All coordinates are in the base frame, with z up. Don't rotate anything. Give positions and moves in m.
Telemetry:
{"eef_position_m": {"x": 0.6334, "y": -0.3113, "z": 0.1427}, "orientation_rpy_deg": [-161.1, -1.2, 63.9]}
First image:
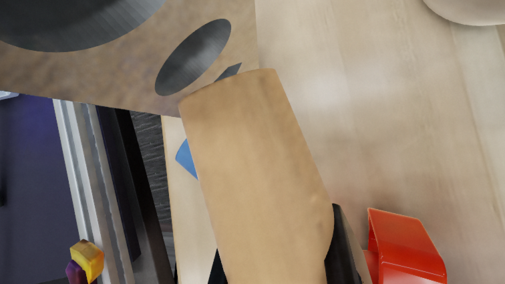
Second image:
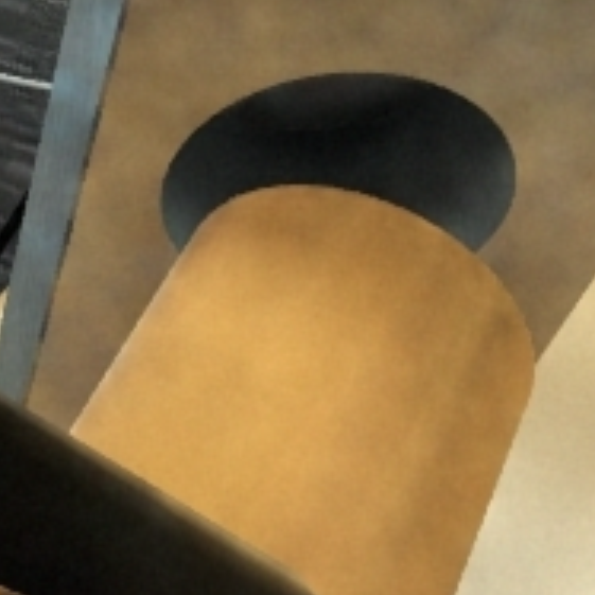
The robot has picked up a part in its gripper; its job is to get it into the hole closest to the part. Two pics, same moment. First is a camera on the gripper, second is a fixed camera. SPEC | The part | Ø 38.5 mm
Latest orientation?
[-161.1, -1.2, 63.9]

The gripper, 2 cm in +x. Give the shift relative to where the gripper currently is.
{"x": 0.0200, "y": 0.0000, "z": 0.0000}
